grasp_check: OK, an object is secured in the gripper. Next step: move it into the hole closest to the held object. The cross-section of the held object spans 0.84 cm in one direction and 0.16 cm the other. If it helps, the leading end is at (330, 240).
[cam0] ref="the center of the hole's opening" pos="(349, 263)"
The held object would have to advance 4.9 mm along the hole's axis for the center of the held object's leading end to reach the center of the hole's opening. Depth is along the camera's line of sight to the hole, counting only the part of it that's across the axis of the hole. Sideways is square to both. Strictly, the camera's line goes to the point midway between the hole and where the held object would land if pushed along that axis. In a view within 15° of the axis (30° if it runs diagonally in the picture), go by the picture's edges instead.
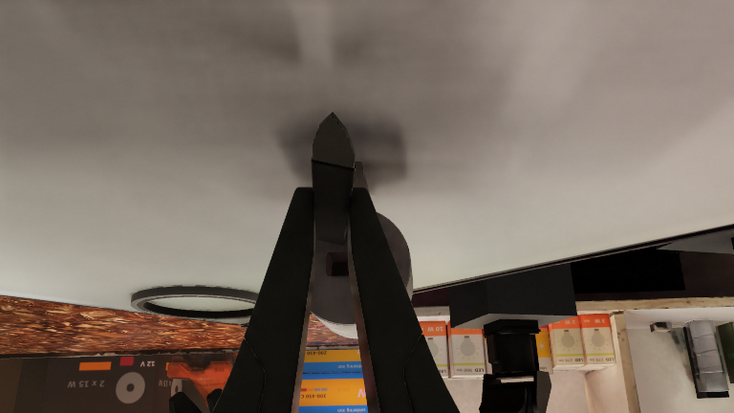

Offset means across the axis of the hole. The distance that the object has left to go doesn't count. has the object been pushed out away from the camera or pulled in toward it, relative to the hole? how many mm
pushed out away from the camera, 7 mm
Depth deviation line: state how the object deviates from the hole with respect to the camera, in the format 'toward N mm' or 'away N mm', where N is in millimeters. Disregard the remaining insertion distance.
away 7 mm
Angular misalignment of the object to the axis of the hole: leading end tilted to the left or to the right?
left
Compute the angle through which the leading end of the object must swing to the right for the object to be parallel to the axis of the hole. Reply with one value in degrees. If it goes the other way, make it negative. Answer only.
7
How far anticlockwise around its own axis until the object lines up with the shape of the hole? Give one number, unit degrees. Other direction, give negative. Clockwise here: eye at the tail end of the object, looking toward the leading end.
12
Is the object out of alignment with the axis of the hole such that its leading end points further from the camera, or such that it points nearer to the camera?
further
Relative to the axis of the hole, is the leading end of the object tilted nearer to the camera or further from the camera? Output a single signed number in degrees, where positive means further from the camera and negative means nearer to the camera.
7
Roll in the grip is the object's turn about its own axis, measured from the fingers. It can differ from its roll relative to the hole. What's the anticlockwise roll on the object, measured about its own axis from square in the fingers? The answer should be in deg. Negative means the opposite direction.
-13
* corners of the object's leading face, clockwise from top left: (316, 234), (345, 240), (343, 246), (315, 239)
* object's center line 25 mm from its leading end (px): (331, 215)
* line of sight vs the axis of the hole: 16°
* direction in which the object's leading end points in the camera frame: [-0.07, 0.30, 0.95]
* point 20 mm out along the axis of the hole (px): (339, 244)
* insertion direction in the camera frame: [0.10, 0.34, 0.93]
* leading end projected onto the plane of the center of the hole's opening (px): (332, 245)
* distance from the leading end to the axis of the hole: 8 mm
